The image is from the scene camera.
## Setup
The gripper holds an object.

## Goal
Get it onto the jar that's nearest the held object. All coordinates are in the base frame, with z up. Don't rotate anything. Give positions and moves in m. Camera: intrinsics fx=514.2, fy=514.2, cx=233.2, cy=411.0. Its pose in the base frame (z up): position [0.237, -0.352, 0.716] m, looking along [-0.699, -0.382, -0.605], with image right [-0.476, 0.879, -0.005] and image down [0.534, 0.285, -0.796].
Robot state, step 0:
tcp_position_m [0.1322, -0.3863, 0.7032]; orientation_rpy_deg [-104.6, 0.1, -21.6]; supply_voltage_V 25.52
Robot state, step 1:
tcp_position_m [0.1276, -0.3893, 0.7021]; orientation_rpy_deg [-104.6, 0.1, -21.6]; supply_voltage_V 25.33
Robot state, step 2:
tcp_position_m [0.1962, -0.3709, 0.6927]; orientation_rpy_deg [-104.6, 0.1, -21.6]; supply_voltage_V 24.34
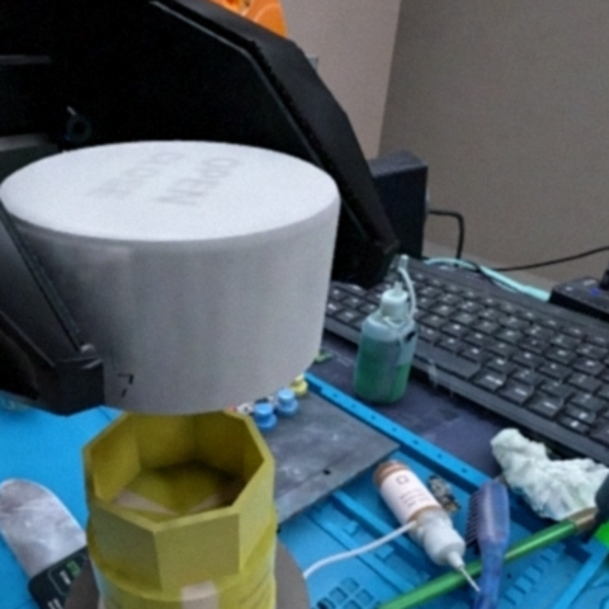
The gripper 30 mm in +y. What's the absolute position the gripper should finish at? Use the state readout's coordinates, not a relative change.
[0.1962, -0.3409, 0.6927]

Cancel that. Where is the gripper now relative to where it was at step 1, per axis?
[0.0686, 0.0184, -0.0094]

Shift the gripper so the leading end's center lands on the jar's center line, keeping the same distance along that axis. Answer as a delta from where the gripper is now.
[-0.0013, -0.0034, 0.0000]
